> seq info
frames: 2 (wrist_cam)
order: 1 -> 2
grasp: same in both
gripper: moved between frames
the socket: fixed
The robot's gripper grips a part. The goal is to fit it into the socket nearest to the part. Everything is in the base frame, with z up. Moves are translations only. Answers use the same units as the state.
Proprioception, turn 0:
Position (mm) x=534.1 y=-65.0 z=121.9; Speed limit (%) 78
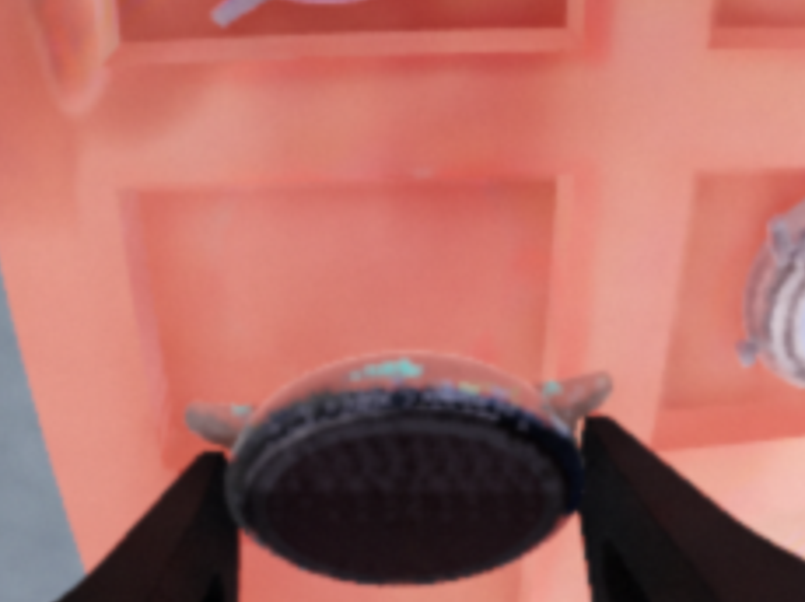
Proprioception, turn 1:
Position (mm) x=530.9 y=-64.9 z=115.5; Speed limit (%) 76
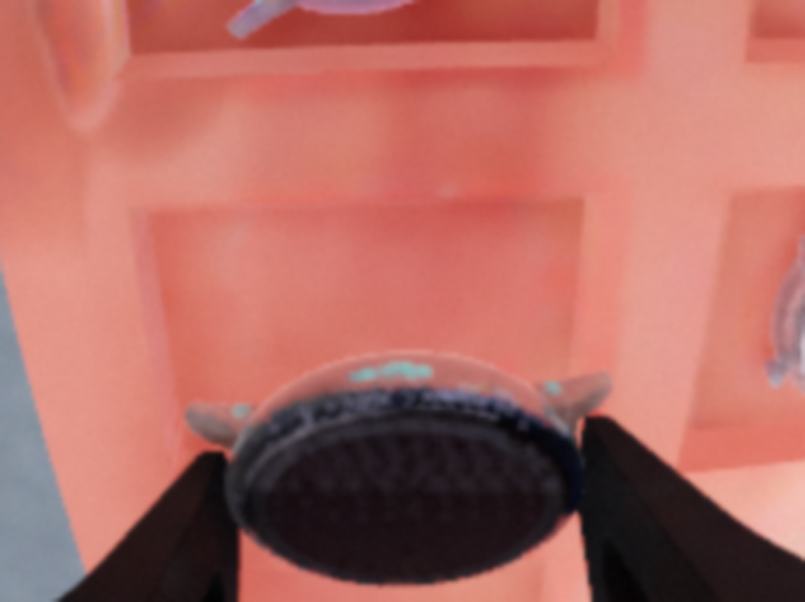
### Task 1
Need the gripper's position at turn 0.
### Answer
x=534.1 y=-65.0 z=121.9

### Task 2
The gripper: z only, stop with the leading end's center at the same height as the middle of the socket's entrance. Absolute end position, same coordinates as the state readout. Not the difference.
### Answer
x=530.9 y=-64.9 z=88.8
